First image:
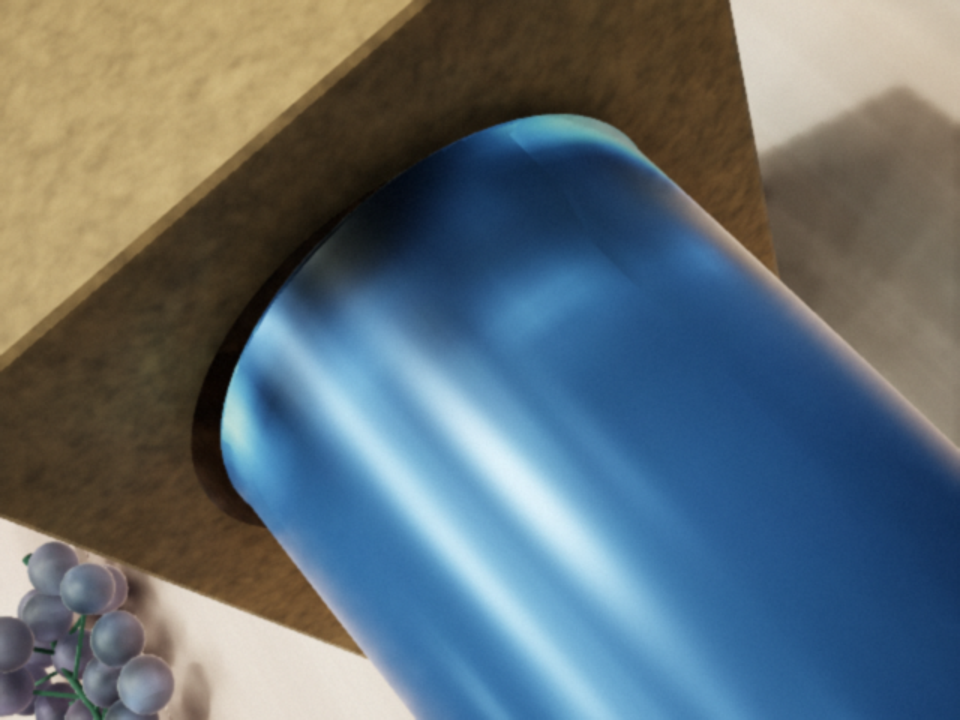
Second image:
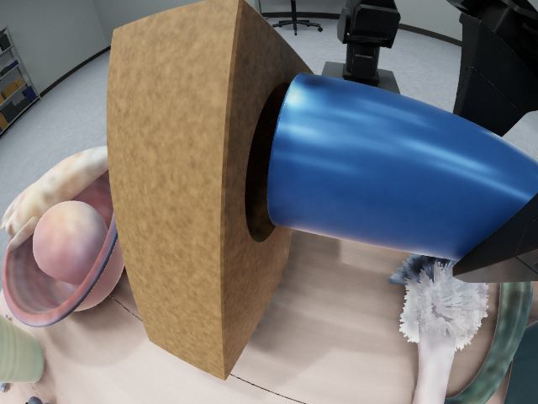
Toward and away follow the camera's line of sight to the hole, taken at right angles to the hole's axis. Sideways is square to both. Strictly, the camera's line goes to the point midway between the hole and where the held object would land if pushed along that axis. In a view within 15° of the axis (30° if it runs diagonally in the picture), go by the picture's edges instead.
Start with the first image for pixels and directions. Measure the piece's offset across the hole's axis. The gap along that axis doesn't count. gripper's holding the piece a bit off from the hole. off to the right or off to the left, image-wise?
to the right

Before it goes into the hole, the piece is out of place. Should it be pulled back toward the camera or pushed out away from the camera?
Pushed out

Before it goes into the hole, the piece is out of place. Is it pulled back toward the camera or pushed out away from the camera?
Pulled back
